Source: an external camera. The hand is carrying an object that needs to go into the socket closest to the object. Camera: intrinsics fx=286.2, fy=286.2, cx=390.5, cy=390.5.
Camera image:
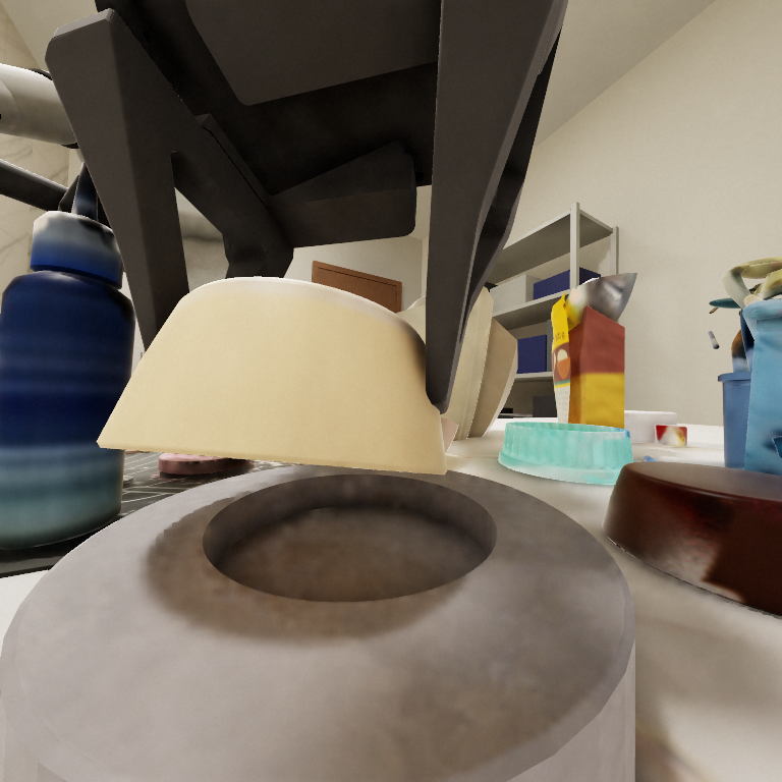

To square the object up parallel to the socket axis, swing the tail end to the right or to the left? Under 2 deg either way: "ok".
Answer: Left
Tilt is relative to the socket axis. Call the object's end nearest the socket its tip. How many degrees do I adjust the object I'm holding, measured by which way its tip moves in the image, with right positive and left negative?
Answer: 6°
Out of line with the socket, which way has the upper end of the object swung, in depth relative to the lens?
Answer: Away from the lens
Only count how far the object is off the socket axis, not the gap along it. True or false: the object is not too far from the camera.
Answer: True
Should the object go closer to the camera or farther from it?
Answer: Farther
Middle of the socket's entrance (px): (357, 509)
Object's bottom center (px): (297, 463)
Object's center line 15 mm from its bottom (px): (307, 398)
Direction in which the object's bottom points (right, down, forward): [-0.08, 0.96, -0.27]
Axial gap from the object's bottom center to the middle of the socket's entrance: 14.0 mm
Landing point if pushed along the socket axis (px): (295, 526)
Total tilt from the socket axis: 15 deg
